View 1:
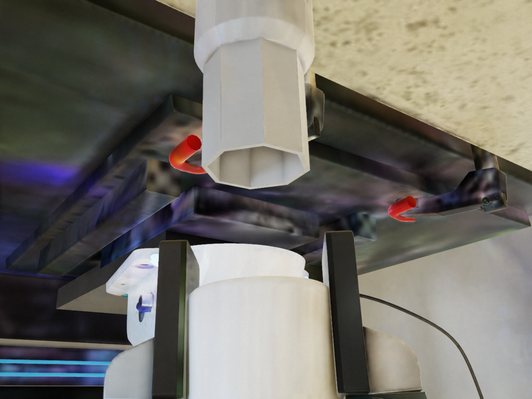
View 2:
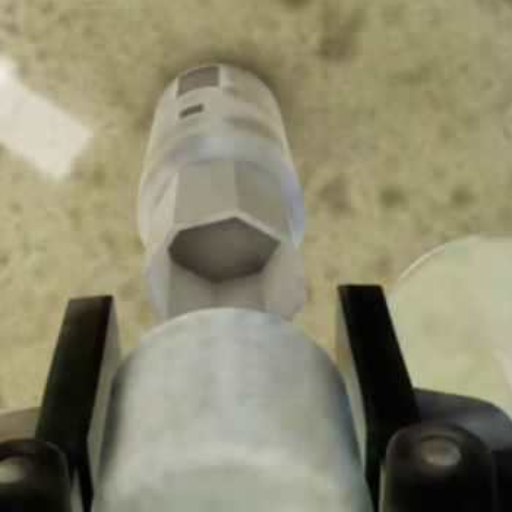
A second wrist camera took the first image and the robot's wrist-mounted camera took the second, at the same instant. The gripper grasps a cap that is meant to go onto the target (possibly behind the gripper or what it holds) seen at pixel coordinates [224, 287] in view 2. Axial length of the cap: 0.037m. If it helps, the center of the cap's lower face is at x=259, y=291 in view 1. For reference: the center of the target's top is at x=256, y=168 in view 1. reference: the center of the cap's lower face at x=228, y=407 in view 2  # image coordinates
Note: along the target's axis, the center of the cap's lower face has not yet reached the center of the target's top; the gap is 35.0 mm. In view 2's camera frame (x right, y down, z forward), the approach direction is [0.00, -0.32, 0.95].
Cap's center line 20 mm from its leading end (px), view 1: x=263, y=376
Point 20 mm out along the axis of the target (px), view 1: x=258, y=237
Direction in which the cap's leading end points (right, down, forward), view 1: [-0.05, -0.92, 0.38]
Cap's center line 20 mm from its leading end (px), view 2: x=228, y=489
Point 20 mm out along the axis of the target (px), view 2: x=226, y=337
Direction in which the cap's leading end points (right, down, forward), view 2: [0.02, -0.34, 0.94]
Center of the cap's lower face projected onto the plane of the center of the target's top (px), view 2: x=224, y=307
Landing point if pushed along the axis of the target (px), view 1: x=256, y=162
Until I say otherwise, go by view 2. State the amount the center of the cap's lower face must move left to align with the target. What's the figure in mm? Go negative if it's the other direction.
-0.2
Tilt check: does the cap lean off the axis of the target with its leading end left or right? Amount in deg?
Right, 1 deg
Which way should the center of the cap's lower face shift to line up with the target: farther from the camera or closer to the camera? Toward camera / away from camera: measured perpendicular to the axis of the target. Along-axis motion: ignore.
Closer
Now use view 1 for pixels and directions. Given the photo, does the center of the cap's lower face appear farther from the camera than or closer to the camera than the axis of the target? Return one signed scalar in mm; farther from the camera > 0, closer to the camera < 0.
-3.9
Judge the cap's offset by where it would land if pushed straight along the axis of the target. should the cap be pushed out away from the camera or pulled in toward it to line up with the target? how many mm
pushed out away from the camera, 3.9 mm
